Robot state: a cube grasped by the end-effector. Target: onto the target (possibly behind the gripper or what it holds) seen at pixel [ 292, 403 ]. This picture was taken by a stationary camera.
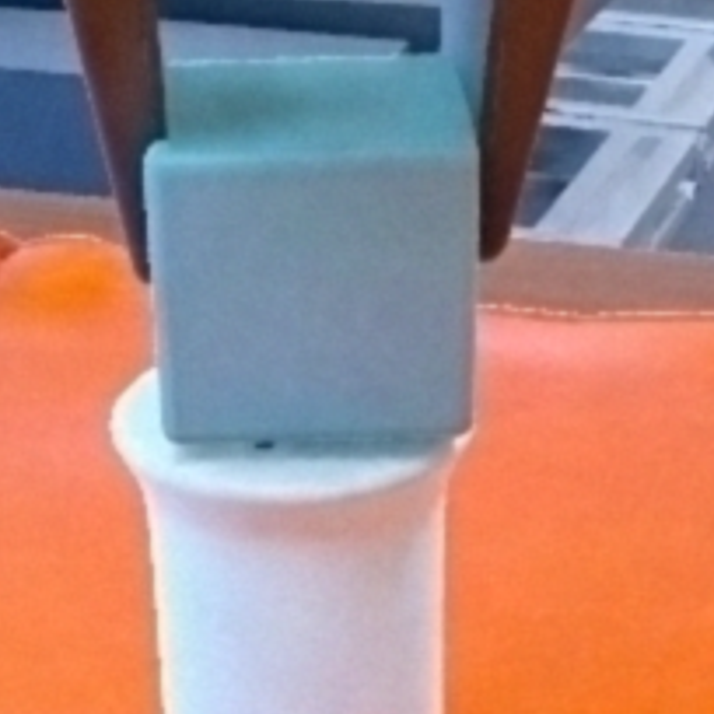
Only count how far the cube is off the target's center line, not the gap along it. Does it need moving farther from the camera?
No.

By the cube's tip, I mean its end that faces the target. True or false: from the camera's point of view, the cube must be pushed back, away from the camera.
False

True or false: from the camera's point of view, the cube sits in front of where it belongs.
False

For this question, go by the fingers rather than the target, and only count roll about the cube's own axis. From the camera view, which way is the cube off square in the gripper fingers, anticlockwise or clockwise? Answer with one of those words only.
clockwise

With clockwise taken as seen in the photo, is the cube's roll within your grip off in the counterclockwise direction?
No

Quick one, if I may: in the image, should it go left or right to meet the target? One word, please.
left
